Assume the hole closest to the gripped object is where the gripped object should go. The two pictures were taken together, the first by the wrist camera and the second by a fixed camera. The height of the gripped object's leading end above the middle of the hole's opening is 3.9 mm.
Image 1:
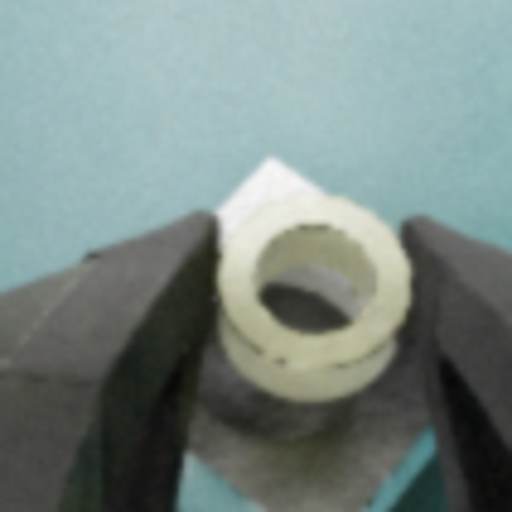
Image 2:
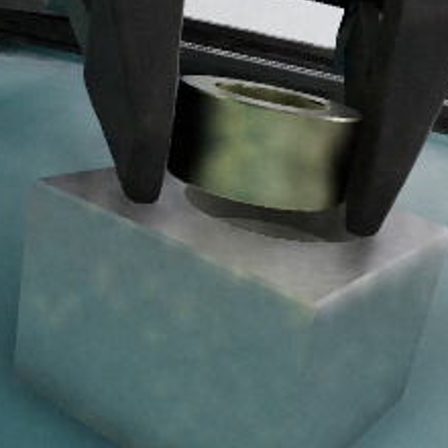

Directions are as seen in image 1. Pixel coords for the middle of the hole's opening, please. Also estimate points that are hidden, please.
(276, 346)

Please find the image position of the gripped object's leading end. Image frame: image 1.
(309, 316)

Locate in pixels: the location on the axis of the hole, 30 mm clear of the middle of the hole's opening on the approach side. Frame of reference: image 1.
(287, 239)

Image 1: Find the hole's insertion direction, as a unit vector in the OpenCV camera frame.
[-0.05, 0.57, 0.82]

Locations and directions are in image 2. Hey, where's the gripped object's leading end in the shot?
(254, 181)

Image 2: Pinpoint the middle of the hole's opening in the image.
(277, 206)

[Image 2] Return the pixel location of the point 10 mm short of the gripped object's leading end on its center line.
(269, 110)

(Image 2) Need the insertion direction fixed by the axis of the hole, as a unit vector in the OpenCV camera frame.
[-0.19, 0.92, 0.34]

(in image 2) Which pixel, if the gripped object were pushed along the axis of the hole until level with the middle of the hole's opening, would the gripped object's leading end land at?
(249, 207)

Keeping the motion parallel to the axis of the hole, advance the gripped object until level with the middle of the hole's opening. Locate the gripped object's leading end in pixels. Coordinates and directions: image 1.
(307, 328)

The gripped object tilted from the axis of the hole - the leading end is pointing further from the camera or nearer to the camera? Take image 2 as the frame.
Nearer

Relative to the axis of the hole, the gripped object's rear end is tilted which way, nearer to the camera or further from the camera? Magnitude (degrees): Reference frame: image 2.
2 degrees further

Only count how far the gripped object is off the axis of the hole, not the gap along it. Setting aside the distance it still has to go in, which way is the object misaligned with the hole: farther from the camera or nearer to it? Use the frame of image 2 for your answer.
Nearer

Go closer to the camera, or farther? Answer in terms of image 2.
Farther.

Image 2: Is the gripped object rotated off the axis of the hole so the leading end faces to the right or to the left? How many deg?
0 degrees
